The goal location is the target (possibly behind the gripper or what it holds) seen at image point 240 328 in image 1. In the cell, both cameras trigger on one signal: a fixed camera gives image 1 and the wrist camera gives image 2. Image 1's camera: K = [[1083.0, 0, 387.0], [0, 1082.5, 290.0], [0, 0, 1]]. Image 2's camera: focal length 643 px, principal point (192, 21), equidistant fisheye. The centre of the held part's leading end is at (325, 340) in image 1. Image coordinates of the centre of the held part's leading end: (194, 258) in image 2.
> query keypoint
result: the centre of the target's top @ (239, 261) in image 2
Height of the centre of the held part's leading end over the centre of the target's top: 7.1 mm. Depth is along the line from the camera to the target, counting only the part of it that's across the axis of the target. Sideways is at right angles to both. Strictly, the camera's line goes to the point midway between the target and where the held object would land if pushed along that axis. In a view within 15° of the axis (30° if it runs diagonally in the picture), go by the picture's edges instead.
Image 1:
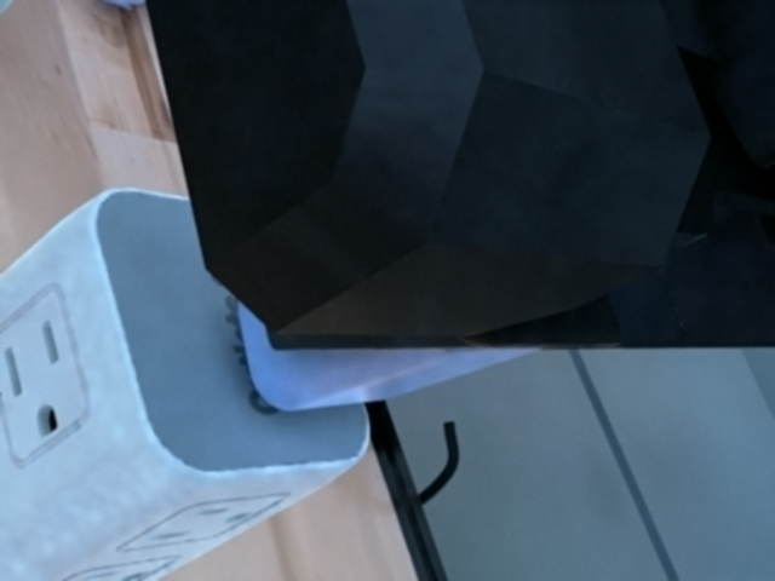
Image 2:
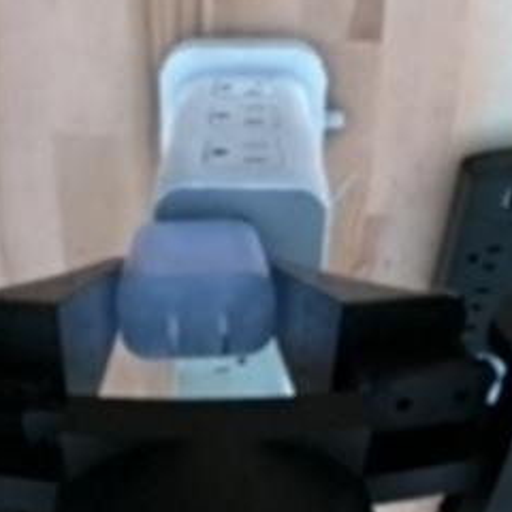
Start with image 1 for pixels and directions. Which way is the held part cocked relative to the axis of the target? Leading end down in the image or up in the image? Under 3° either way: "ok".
Up
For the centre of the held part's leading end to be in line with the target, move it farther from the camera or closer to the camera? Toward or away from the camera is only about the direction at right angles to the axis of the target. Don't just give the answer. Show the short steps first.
Image 1: leading end at (325, 340), target at (240, 328)
Image 2: leading end at (194, 258), target at (239, 261)
Let g be the gap along the axis, d the offset away from image 1's camera, and s the offset downward in image 1
s ≈ 11.2 mm
In image 1 it looks 12.3 mm out along the axis: 0.77 g + 0.64 d - 0.02 s = 12.3
In image 2 it looks -14.8 mm across the axis (right is positive): -0.91 d - 0.42 s = -14.8
Solving: g = 7.0 mm, d = 11.1 mm
Answer: Closer
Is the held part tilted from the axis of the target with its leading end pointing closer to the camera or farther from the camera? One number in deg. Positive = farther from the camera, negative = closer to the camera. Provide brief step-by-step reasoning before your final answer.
Leading end at (325, 340)
10 mm back along its center line: (359, 326)
If it were straight, that would be at (359, 317)
The difference has a component of 4.9 px closer to the camera
At about 2.9 px/mm, that's 4.9 / 2.9 = 1.7 mm
Its tail end leans asin(1.7 / 10) = 10° that way, so its leading end points farther from the camera
Answer: 10
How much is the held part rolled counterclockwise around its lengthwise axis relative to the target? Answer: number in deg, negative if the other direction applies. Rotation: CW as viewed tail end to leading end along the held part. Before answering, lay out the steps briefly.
Across its leading end, its midline runs from (311, 276) to (339, 405)
Matched to the target, that would run from (313, 276) to (337, 405)
So it's rolled about 2° counterclockwise
Answer: 2
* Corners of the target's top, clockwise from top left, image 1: (74, 175), (300, 214), (387, 463), (158, 485)
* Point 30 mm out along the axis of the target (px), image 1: (346, 253)
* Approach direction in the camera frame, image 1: [-0.71, 0.47, 0.53]
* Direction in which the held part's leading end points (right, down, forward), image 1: [-0.69, 0.29, 0.66]
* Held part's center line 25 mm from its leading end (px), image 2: (195, 290)
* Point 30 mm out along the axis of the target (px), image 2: (237, 315)
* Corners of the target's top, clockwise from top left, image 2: (148, 182), (333, 184), (319, 327), (154, 324)
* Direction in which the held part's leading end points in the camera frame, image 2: [-0.02, -0.03, 1.00]
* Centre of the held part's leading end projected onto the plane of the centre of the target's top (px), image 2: (195, 246)
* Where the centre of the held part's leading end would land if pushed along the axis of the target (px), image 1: (301, 355)
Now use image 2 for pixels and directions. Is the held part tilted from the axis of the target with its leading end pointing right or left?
Left
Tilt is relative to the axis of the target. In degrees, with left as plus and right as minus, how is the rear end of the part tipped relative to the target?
-5°
